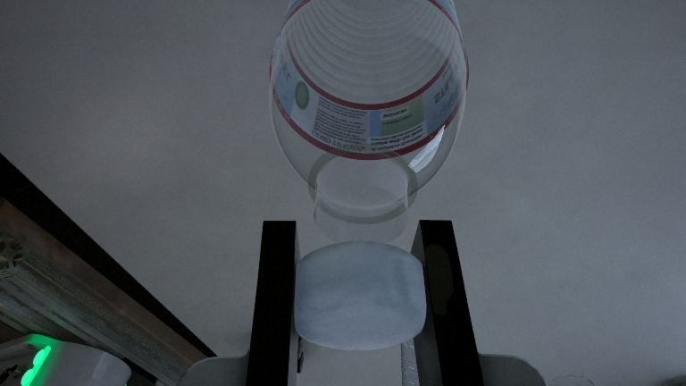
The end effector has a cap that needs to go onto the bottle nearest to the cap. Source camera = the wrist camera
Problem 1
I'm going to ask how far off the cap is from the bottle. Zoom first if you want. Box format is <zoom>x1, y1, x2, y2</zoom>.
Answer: <zoom>250, 136, 500, 386</zoom>
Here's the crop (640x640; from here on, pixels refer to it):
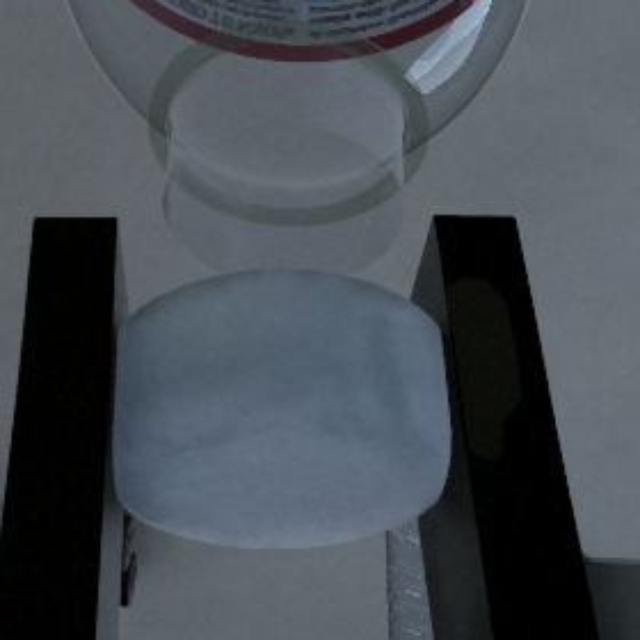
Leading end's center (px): (276, 358)
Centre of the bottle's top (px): (283, 211)
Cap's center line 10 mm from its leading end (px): (279, 471)
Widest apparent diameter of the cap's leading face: 338 px
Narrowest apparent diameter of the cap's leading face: 167 px
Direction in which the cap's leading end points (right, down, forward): [-0.01, -0.77, 0.64]
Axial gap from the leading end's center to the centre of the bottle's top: 14.8 mm
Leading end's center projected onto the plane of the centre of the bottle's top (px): (283, 225)
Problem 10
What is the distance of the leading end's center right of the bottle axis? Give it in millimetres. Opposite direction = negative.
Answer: 0.1
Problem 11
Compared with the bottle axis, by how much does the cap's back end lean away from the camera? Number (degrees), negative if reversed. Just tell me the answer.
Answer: 5
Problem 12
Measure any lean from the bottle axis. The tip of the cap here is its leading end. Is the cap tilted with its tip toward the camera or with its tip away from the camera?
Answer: It's tilted 5° with its tip toward the camera.
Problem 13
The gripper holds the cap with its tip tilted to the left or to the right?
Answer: The tip is tilted to the left.
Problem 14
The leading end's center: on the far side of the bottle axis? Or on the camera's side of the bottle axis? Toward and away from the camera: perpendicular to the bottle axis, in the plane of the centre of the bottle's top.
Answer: Far side
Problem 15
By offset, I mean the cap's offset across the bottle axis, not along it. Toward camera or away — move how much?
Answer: 2.0 mm toward the camera.
